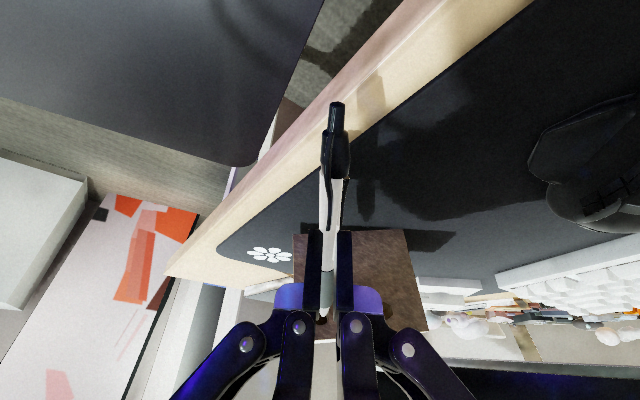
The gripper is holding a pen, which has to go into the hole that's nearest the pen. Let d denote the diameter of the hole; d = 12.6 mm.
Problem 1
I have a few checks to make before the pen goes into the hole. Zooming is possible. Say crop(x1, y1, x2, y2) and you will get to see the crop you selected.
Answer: crop(270, 280, 370, 380)
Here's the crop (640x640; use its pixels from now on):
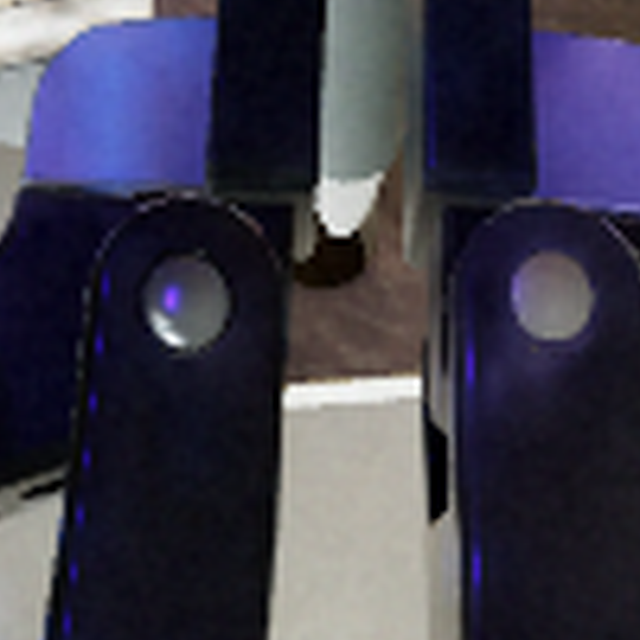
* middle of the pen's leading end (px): (341, 219)
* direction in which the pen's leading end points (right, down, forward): [-0.03, 0.78, 0.62]
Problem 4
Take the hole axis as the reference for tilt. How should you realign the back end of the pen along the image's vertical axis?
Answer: Tilt it down
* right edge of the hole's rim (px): (380, 227)
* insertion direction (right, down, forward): [-0.03, 0.52, 0.85]
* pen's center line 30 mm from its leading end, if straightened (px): (355, 174)
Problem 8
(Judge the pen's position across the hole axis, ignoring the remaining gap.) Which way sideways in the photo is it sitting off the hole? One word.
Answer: right
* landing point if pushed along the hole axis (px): (338, 229)
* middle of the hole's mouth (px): (323, 227)
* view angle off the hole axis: 7°
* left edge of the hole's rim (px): (266, 226)
